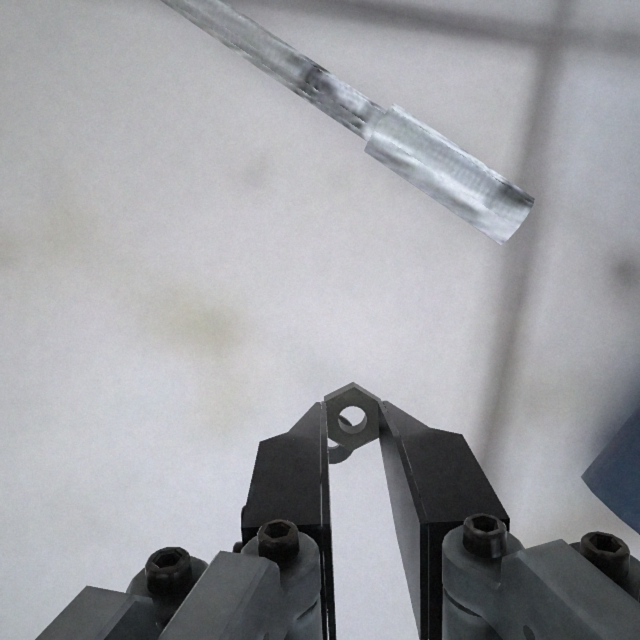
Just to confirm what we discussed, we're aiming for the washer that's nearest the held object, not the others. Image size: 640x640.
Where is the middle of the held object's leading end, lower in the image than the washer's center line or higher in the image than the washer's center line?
higher
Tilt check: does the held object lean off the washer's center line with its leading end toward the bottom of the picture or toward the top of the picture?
up
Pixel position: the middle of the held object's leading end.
[351, 412]
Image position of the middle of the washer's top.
[331, 439]
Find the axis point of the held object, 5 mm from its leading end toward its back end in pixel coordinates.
[352, 418]
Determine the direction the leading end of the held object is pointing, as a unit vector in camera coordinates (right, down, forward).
[0.00, -0.15, 0.99]
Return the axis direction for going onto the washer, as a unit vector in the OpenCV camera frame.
[0.02, 0.02, 1.00]
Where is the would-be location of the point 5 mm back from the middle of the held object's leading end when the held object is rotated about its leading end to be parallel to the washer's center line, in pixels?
[351, 415]
